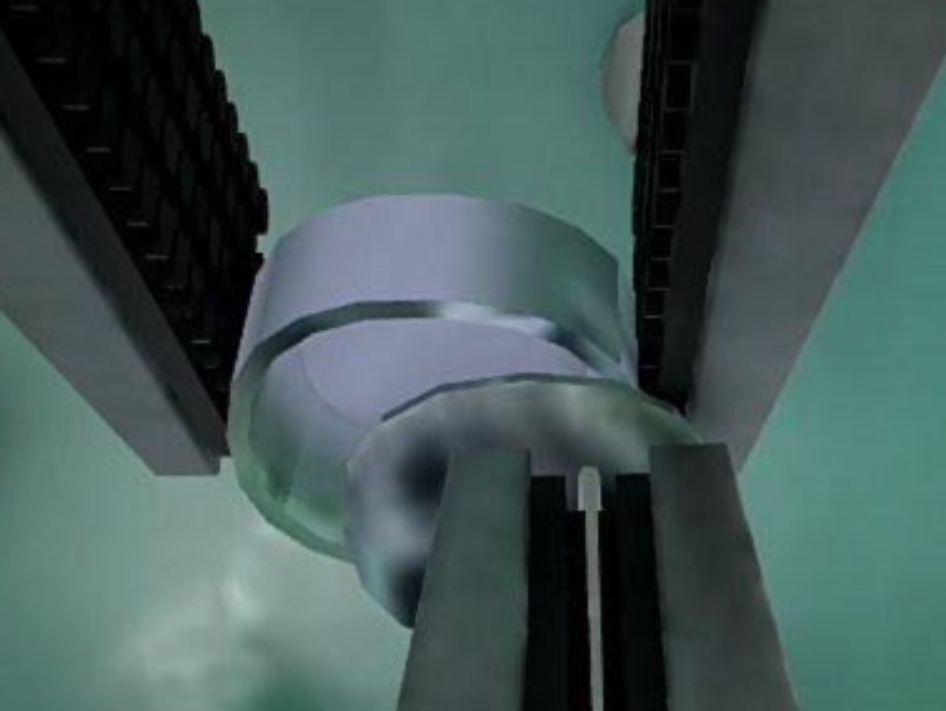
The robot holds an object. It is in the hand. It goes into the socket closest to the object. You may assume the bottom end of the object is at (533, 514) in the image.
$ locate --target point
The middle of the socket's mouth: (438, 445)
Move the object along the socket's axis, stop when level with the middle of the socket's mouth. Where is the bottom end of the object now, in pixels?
(534, 471)
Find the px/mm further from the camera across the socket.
12.0
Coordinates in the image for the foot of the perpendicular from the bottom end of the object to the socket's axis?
(434, 487)
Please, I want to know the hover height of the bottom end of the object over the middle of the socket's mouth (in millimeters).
4.2 mm
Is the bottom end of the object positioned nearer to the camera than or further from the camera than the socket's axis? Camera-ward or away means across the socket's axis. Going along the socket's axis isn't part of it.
Further
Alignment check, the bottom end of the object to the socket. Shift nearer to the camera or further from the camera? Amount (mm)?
Nearer, 1.7 mm
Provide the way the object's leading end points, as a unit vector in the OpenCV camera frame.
[-0.02, -0.53, 0.84]
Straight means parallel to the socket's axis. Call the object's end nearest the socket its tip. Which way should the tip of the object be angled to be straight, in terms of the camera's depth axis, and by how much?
Toward the camera, 10.6°
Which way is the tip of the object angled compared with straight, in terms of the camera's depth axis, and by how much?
Away from the camera, 10.6°
